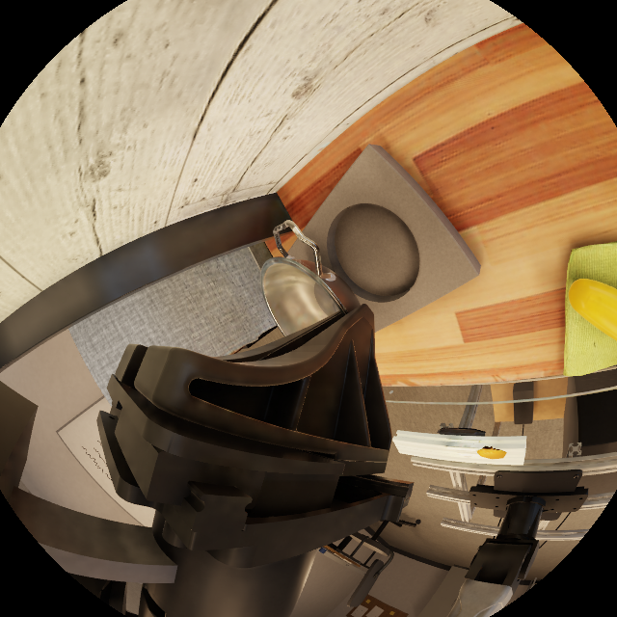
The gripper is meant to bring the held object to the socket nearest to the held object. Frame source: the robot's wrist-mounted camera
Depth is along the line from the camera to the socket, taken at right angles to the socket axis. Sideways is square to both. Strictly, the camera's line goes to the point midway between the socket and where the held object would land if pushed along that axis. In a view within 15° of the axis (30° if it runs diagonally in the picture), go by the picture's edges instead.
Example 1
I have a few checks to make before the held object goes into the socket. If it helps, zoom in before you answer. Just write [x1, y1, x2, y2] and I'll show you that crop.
[280, 140, 500, 360]
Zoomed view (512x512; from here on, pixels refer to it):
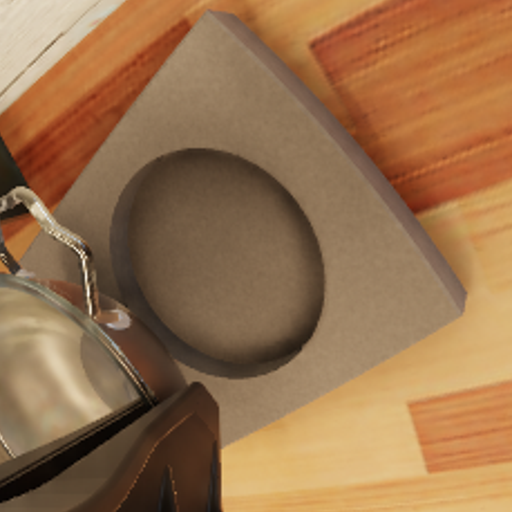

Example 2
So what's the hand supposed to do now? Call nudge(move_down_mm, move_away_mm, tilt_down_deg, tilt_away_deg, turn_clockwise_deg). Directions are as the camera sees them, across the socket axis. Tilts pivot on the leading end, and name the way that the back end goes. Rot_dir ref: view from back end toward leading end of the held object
nudge(-10.7, -27.9, 0, -10, 0)

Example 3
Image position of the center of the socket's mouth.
(208, 269)

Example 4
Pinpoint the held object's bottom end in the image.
(123, 375)

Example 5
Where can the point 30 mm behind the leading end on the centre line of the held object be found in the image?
(55, 429)

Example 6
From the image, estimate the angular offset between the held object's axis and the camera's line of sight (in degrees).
56.7°

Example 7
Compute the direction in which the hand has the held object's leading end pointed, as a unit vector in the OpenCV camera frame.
[0.71, -0.53, 0.47]

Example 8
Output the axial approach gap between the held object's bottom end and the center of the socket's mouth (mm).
32 mm

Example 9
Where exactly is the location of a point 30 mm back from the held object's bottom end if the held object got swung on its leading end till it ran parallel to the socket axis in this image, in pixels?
(62, 424)

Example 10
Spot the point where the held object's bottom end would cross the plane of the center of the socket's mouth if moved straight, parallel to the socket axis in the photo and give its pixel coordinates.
(175, 334)
